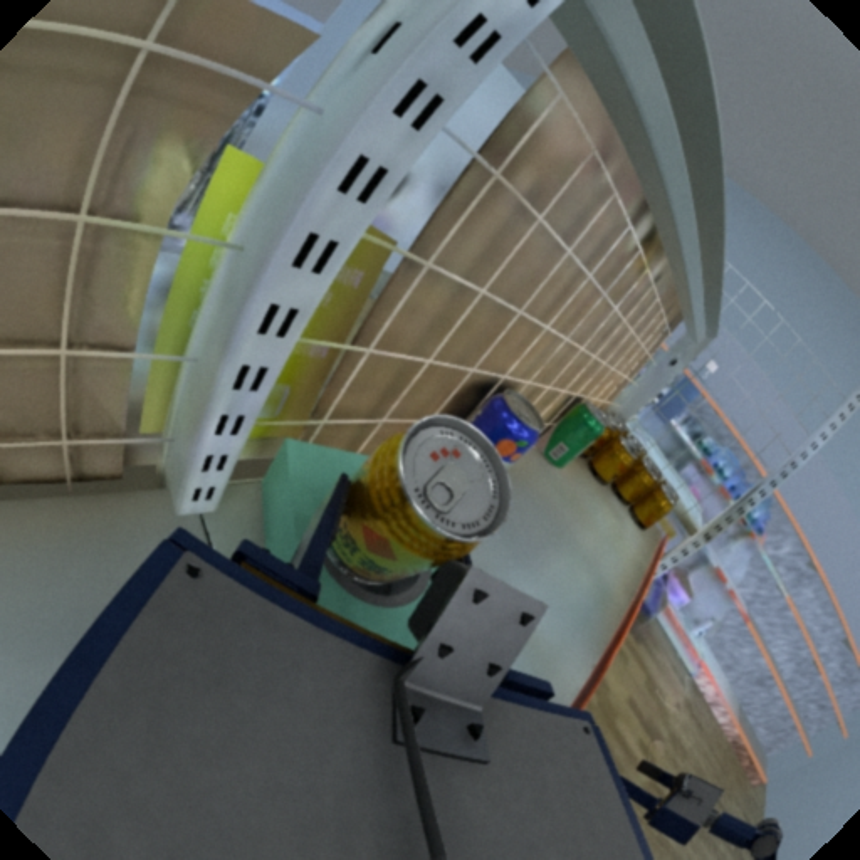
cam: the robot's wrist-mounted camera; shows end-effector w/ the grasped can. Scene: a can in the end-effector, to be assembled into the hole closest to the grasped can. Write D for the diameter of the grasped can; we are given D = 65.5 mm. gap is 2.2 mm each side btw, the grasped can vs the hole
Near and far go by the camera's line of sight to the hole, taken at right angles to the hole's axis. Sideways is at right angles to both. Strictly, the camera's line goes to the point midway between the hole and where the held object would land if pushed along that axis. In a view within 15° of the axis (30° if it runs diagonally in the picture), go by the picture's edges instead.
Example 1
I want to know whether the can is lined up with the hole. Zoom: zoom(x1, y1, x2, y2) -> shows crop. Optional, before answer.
zoom(210, 320, 540, 650)
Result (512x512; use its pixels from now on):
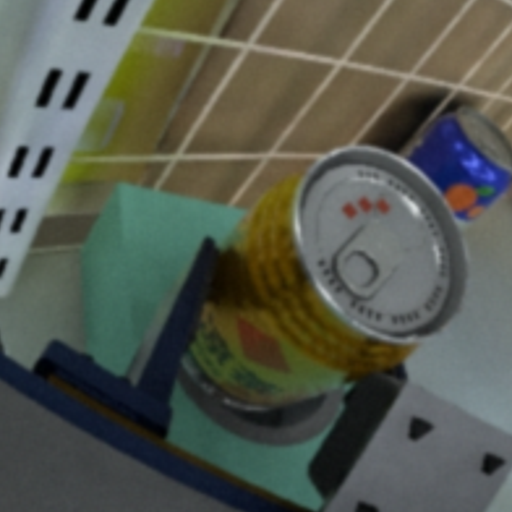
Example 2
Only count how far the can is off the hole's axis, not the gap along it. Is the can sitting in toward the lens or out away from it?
in
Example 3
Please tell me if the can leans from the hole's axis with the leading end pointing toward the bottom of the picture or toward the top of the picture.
up
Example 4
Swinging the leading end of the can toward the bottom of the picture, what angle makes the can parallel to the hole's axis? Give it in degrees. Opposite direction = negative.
6
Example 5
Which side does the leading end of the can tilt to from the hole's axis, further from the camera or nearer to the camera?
further
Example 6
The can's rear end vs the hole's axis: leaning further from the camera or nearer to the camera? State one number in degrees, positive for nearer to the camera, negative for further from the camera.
14
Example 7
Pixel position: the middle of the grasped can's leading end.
[251, 328]
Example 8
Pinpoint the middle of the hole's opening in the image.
[259, 347]
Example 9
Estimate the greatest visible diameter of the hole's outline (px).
173
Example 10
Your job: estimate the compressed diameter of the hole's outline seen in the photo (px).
125
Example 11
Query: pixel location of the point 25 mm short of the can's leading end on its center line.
[280, 310]
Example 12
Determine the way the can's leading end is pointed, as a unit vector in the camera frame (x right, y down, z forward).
[-0.53, 0.47, 0.70]
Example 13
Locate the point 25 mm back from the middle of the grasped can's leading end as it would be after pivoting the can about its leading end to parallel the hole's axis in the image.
[285, 295]
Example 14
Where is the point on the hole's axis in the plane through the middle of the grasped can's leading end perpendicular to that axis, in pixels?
[271, 336]
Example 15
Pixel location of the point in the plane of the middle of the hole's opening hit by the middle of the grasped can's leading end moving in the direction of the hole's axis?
[239, 340]
